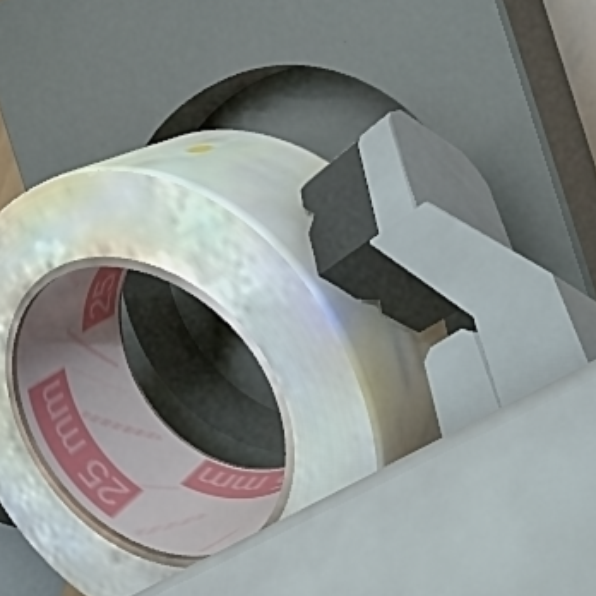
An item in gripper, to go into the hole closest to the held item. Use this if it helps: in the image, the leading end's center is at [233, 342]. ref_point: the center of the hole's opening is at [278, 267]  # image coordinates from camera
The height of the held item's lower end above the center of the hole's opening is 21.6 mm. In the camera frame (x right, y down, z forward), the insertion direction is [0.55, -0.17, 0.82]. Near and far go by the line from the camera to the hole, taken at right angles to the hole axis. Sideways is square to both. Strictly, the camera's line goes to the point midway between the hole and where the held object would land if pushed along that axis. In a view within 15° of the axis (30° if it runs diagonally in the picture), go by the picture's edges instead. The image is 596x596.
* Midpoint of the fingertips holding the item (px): [182, 316]
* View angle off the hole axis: 27°
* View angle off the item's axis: 36°
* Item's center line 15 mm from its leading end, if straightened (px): [186, 369]
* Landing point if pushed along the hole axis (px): [288, 309]

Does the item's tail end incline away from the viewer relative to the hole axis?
Yes

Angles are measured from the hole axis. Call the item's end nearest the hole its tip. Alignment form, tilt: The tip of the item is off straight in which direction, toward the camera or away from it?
The tip is off straight by 4° toward the camera.

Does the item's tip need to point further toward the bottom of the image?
Yes

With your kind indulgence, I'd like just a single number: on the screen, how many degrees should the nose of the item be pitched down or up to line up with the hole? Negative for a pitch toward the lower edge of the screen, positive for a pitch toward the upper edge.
-4°
